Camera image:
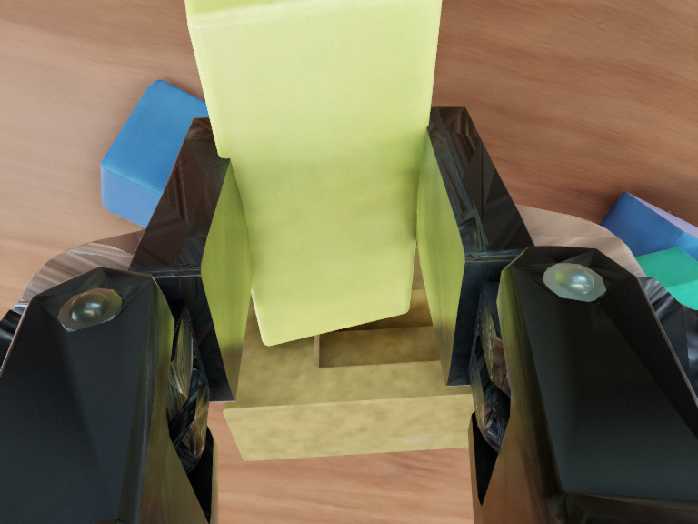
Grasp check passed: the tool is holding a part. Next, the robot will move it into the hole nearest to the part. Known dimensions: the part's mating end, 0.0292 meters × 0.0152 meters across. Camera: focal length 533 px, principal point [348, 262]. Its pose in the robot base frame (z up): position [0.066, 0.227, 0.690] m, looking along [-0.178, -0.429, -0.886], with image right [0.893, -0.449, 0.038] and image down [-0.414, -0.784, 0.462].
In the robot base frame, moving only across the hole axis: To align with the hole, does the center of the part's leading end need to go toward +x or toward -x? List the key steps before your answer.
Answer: Move to the right ≈ 12.2 mm, along [0.91, -0.42, 0.05]
Move further from the camera ≈ 0.3 mm, along [0.18, 0.28, -0.94]
x: 12.2 × 0.91 + 0.3 × 0.18 = 11.2 mm
So: +x
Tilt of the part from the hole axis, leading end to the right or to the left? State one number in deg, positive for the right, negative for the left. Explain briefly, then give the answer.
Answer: Leading end at [330, 302]
50 mm back along its center line: [314, 59]
If it were straight, that would be at [308, 64]
The difference has a component of 5.4 px to the right
At about 7.6 px/mm, that's 5.4 / 7.6 = 0.7 mm
Its back end leans asin(0.7 / 50) = 1° that way, so its leading end points to the left
So: -1
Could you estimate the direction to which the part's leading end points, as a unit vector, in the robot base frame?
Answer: [-0.40, -0.86, -0.31]
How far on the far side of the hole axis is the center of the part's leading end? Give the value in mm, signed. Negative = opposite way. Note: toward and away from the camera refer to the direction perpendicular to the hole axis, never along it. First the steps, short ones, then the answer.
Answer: Leading end at [330, 302], hole at [390, 325]
Gap along the axis ≈ 8.4 mm
Pushed straight in, it lands at [332, 327]
Its miss has a component of 1.2 px nearer to the camera
Scale that way ≈ 3.87 px/mm
Offset = 1.2 / 3.87 = 0.3 mm
So: -0.3
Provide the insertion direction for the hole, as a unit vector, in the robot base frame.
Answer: [-0.38, -0.86, -0.33]
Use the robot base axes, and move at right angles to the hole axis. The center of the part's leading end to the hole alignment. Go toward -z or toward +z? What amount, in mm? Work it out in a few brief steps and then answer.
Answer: Move to the right ≈ 12.2 mm, along [0.91, -0.42, 0.05]
Move further from the camera ≈ 0.3 mm, along [0.18, 0.28, -0.94]
z: 12.2 × 0.05 + 0.3 × -0.94 = 0.3 mm
So: +z, 0.3 mm
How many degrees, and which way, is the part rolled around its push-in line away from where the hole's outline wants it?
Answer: 13° counterclockwise.
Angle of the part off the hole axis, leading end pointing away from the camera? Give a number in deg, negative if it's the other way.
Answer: -1
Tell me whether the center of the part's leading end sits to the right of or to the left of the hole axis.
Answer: left
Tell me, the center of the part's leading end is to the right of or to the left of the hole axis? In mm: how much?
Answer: left, 12.2 mm
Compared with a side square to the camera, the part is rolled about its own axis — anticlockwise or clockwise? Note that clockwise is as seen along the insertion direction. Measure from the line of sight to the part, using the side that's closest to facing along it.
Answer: anticlockwise
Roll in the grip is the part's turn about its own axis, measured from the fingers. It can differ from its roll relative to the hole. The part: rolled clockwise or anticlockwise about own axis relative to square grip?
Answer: anticlockwise
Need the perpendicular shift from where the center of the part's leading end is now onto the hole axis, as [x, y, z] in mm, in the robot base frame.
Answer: [11.1, -5.1, 0.3]
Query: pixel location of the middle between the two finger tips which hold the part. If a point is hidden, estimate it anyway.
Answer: [332, 167]
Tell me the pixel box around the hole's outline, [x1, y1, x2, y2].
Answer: [313, 287, 476, 368]
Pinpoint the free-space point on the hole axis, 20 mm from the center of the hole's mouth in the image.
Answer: [393, 260]
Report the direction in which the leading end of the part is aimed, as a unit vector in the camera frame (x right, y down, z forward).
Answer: [0.02, 0.70, 0.72]
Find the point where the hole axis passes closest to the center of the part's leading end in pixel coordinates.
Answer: [391, 300]
